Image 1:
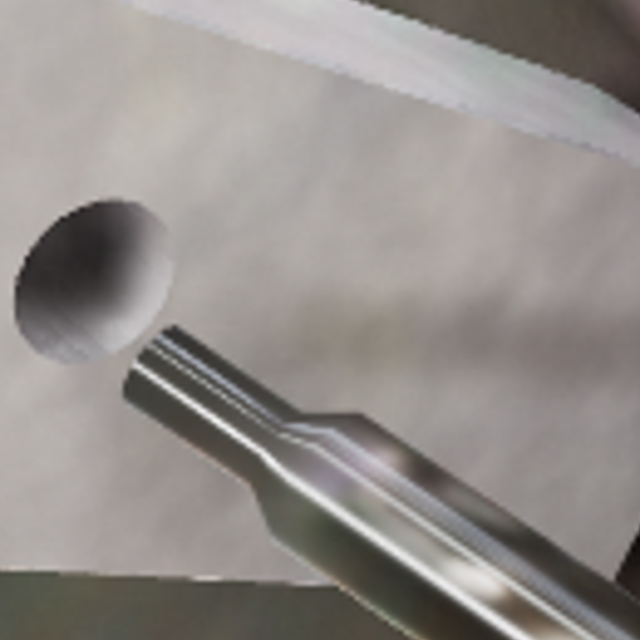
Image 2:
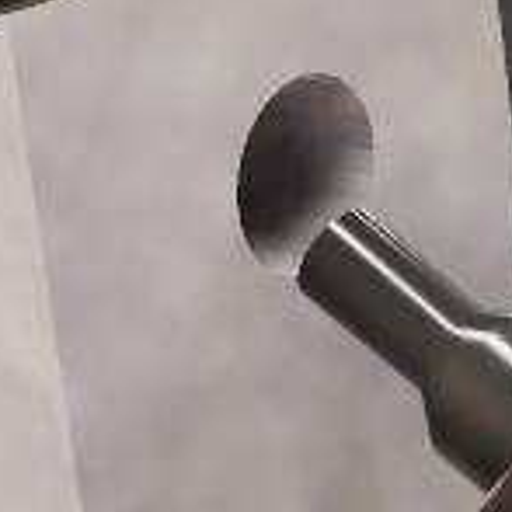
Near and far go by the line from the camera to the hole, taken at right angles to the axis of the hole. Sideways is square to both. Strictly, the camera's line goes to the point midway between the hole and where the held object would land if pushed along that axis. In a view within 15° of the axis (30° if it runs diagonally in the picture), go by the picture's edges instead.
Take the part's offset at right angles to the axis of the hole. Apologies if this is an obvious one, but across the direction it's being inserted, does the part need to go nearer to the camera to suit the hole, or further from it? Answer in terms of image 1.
nearer

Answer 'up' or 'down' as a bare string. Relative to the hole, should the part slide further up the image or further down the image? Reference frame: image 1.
up

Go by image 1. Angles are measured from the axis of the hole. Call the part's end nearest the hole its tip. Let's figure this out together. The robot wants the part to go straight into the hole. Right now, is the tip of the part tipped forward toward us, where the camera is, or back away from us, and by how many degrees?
Forward toward us, 25 degrees.

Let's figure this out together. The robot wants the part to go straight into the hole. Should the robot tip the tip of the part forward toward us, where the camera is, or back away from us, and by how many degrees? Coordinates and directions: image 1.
Back away from us, 25 degrees.

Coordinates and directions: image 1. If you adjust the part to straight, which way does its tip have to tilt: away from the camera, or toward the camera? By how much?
Away from the camera, 25 degrees
